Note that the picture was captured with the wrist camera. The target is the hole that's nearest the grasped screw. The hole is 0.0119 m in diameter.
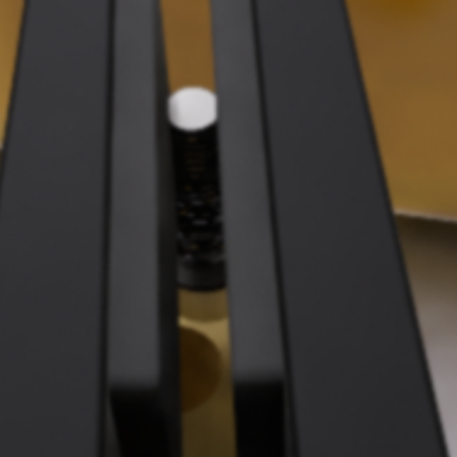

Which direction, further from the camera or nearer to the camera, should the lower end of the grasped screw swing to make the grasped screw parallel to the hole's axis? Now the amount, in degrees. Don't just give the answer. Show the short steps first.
If it were straight, the grasped screw would be seen about 47° from end-on
It's seen about 33° from end-on
Its tail end leans 47 - 33 = 14° nearer to the camera, so its lower end points further from the camera
Answer: Nearer, 14°
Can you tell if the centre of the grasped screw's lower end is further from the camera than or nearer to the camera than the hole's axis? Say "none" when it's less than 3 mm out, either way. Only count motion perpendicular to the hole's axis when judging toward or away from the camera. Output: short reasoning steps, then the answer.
Lower end at (206, 279), hole at (165, 369)
Gap along the axis ≈ 9.8 mm
Pushed straight in, it lands at (213, 352)
Its miss has a component of 10.4 px further from the camera
Scale that way ≈ 7.53 px/mm
Offset = 10.4 / 7.53 = 1.4 mm
Answer: none
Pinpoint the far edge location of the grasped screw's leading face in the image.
(200, 236)
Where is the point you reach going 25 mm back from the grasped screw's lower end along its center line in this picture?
(193, 115)
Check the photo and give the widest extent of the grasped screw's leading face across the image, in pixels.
100 px
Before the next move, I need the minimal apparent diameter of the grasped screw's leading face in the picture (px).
89 px
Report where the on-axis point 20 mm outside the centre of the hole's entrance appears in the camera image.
(145, 213)
